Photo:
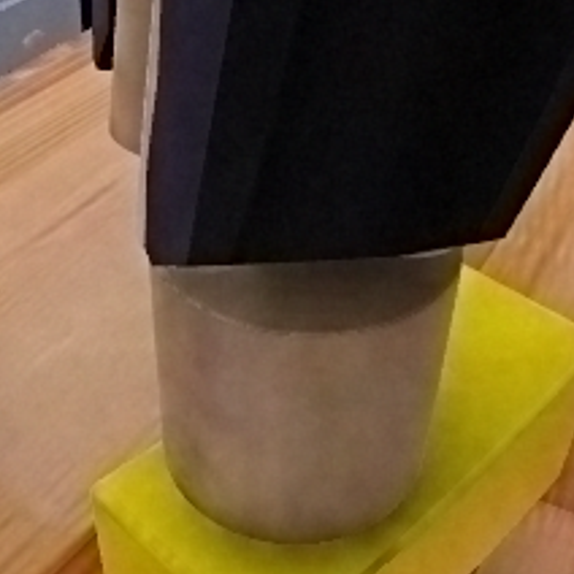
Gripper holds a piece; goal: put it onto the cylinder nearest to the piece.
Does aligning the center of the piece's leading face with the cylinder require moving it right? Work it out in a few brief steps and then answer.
Leading end at (275, 175), cylinder at (306, 225)
Gap along the axis ≈ 5.9 mm
Pushed straight on, it lands at (273, 231)
Its miss has a component of 32.8 px left
Scale that way ≈ 11.3 px/mm
Offset = 32.8 / 11.3 = 2.9 mm
So: yes
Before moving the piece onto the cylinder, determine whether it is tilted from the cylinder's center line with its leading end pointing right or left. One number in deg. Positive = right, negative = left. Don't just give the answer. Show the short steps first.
Leading end at (275, 175)
10 mm back along its center line: (292, 68)
If it were straight, that would be at (277, 69)
The difference has a component of 14.5 px right
At about 12.6 px/mm, that's 14.5 / 12.6 = 1.2 mm
Its tail end leans asin(1.2 / 10) = 7° that way, so its leading end points left
So: -7
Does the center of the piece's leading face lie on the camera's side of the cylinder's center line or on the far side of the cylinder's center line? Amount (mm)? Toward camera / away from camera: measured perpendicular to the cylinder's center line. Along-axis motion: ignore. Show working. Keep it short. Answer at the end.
Leading end at (275, 175), cylinder at (306, 225)
Gap along the axis ≈ 5.9 mm
Pushed straight on, it lands at (273, 231)
Its miss has a component of 7.3 px towards the camera
Scale that way ≈ 6.73 px/mm
Offset = 7.3 / 6.73 = 1.1 mm
So: 1.1 mm to the camera's side
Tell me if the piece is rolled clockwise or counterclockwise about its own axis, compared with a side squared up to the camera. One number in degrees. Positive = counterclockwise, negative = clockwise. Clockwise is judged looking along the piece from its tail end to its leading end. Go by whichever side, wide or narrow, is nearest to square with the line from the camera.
21
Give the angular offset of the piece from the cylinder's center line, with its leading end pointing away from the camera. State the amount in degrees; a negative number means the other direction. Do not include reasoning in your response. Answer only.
-3
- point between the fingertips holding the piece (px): (251, 131)
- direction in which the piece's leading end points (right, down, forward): [-0.11, 0.90, 0.43]
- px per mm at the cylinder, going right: 11.2
